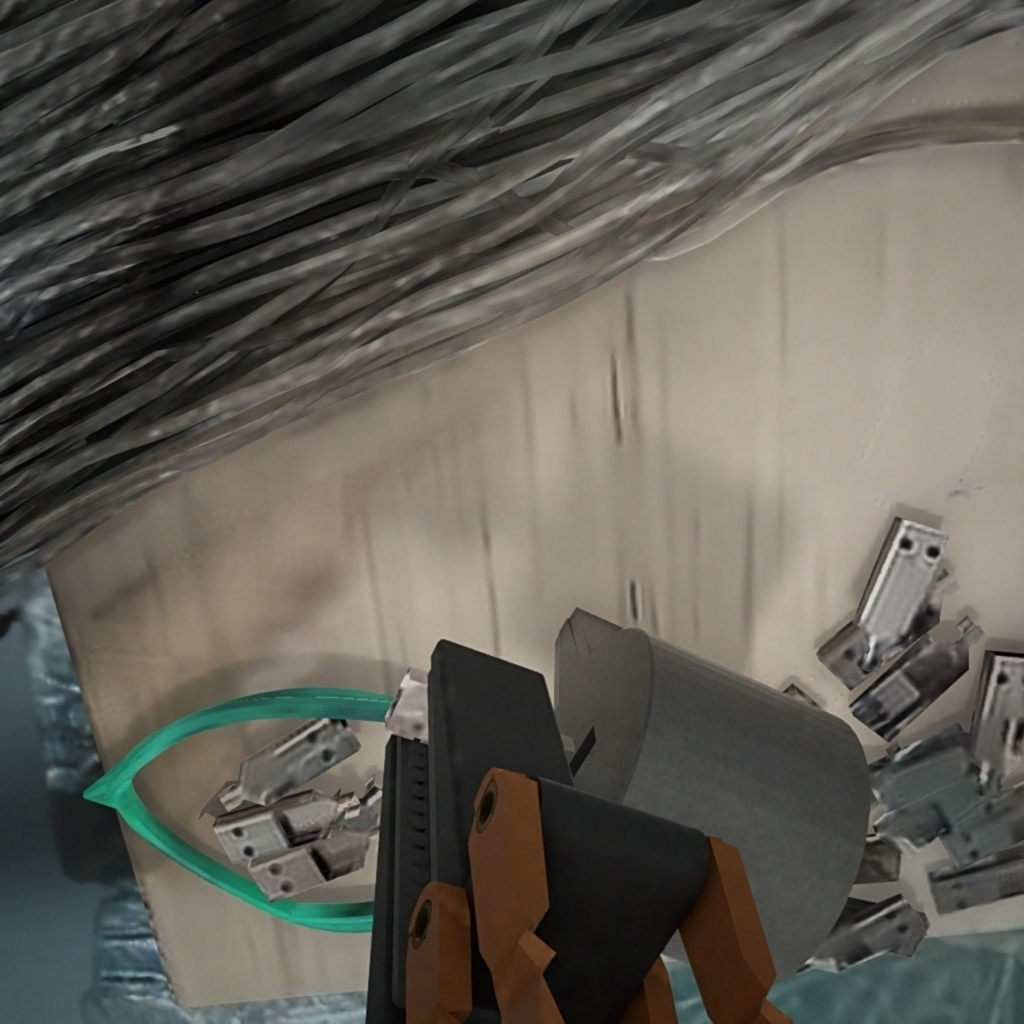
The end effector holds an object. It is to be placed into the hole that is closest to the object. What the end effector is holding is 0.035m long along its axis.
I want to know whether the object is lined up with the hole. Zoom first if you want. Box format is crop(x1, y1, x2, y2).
crop(330, 580, 670, 920)
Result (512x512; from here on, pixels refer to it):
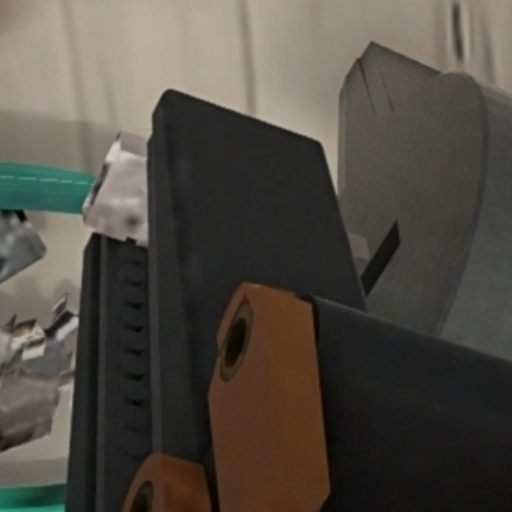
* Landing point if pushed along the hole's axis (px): (376, 267)

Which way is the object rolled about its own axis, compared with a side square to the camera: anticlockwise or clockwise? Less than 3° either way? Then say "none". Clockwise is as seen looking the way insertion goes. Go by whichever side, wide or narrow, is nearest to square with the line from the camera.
Clockwise
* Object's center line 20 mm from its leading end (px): (215, 214)

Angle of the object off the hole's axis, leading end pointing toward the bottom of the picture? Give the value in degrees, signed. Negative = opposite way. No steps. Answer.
-5

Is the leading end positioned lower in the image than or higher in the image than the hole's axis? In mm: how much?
0.5 mm higher

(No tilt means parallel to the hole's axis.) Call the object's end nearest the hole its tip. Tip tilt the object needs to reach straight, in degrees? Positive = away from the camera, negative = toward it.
-3°

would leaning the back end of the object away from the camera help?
yes
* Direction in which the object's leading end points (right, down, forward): [0.91, 0.34, 0.25]
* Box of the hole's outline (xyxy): [348, 218, 400, 322]
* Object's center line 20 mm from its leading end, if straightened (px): (217, 201)
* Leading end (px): (359, 260)
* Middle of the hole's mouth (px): (374, 270)

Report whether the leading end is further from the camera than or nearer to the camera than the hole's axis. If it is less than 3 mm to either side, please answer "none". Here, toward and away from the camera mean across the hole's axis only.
none
